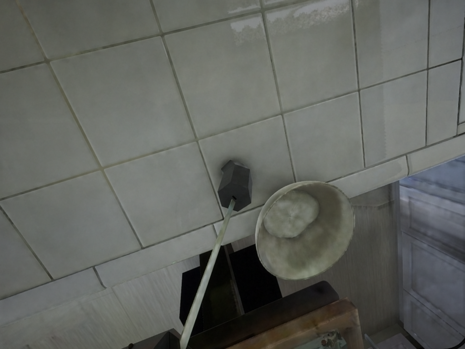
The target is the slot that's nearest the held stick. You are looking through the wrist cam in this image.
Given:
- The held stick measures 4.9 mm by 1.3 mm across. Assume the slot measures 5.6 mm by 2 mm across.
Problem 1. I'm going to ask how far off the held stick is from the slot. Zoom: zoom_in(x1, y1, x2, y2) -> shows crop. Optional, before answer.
zoom_in(200, 170, 300, 270)
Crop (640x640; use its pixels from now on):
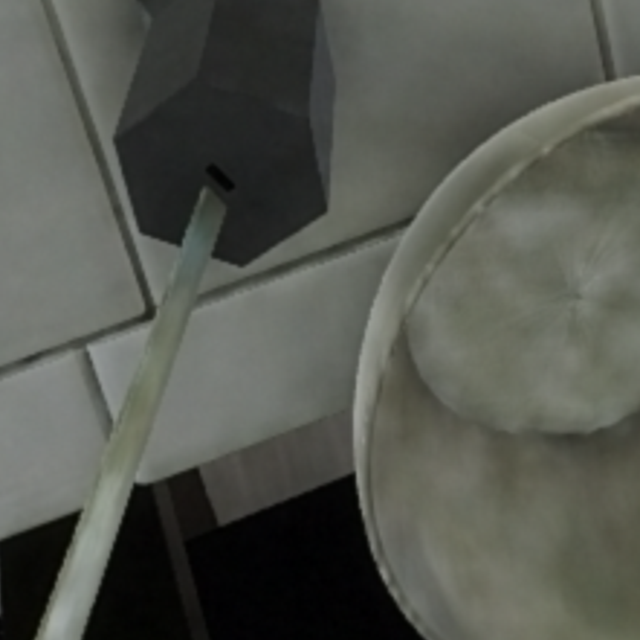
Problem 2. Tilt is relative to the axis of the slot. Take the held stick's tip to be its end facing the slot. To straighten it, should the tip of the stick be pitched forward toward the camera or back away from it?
The tip should be pitched back away from the camera.
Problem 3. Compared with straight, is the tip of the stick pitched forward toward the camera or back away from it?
The tip is pitched forward toward the camera.
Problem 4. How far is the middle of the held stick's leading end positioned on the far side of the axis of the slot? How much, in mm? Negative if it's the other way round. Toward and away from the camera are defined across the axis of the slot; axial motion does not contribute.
2
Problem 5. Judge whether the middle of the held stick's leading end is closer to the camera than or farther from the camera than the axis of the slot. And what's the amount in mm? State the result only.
farther, 2 mm
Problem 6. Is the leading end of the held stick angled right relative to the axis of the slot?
yes
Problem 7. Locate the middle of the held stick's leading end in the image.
[214, 198]
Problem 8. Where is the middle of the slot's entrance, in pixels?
[220, 177]
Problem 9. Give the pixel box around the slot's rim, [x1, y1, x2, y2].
[203, 162, 236, 192]
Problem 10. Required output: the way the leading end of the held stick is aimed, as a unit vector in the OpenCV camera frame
[0.21, -0.48, 0.85]
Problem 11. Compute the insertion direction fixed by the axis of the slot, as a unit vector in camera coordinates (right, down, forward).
[0.11, -0.46, 0.88]
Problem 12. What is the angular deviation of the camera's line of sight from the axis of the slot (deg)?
35°
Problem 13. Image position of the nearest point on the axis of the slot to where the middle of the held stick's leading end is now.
[218, 189]
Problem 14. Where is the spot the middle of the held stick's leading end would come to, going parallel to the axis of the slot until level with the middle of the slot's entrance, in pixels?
[216, 186]
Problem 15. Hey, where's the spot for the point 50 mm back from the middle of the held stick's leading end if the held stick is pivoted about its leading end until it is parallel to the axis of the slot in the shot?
[169, 436]
